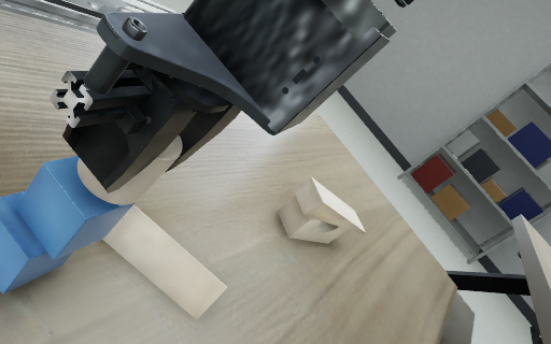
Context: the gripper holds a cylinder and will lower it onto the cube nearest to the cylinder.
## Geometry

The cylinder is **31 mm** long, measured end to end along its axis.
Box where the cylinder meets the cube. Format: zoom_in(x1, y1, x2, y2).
zoom_in(20, 50, 220, 250)
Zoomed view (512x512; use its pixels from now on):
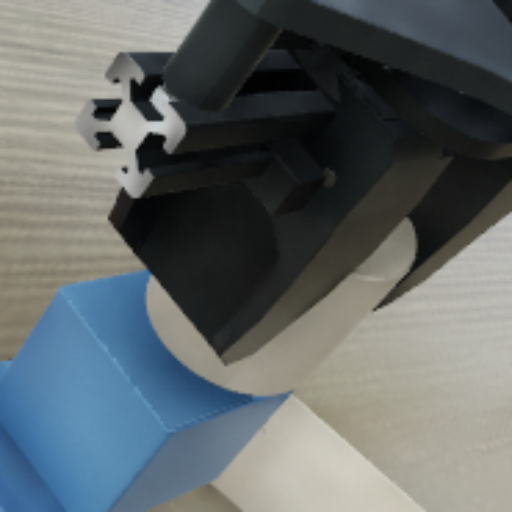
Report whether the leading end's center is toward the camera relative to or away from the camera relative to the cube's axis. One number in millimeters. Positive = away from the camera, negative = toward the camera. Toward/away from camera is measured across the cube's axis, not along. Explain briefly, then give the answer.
Leading end at (235, 324), cube at (188, 337)
Gap along the axis ≈ 2.6 mm
Pushed straight on, it lands at (227, 334)
Its miss has a component of 23.5 px away from the camera
Scale that way ≈ 4.33 px/mm
Offset = 23.5 / 4.33 = 5.4 mm
Answer: 5.4
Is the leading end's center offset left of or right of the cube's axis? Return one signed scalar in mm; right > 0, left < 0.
4.4
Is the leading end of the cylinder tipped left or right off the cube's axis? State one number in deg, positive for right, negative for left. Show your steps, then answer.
Leading end at (235, 324)
10 mm back along its center line: (266, 287)
If it were straight, that would be at (265, 286)
The difference has a component of 1.4 px right
At about 6.64 px/mm, that's 1.4 / 6.64 = 0.2 mm
Its tail end leans asin(0.2 / 10) = 1° that way, so its leading end points left
Answer: -1
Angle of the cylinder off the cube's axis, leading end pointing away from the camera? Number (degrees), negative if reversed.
0
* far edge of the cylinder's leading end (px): (269, 279)
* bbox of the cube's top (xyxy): [55, 255, 304, 433]
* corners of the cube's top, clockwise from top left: (55, 283), (204, 255), (304, 383), (170, 433)
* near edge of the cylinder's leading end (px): (195, 377)
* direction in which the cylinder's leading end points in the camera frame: [-0.68, 0.60, 0.43]
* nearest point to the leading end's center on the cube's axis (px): (196, 327)
